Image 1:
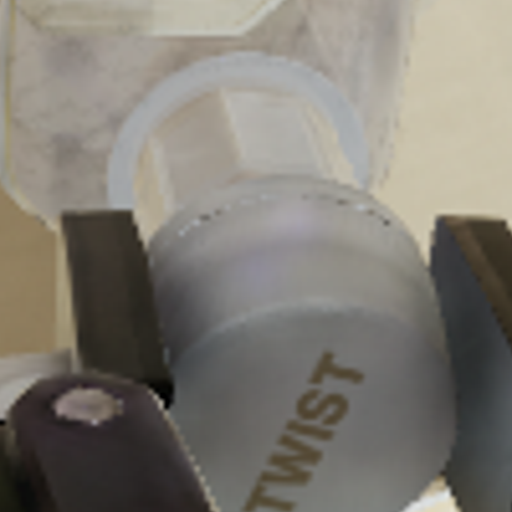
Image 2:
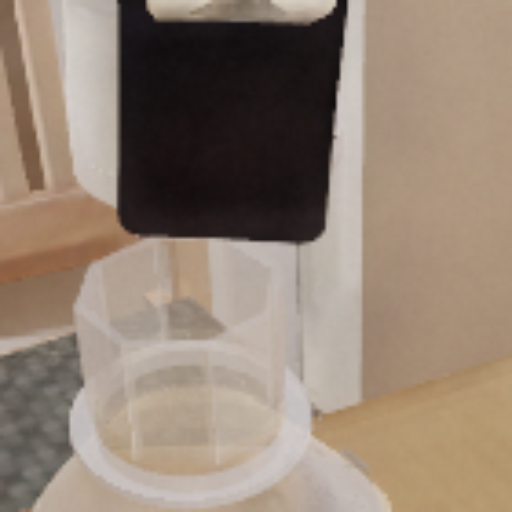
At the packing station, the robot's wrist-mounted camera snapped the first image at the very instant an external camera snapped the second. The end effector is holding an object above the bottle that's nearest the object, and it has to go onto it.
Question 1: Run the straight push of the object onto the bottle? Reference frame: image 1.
No. Move the object 4.9 mm to the far side. Then slide it straight on.
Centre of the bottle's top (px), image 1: [262, 261]
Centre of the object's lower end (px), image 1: [275, 312]
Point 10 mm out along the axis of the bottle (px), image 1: [276, 309]
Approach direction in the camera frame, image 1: [0.01, -0.43, 0.90]
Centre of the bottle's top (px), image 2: [178, 287]
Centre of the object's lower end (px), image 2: [207, 151]
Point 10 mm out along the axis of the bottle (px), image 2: [172, 218]
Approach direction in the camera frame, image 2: [0.09, 0.86, 0.50]
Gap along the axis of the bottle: 17.9 mm
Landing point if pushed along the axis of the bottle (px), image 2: [215, 277]
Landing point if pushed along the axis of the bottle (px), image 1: [250, 225]
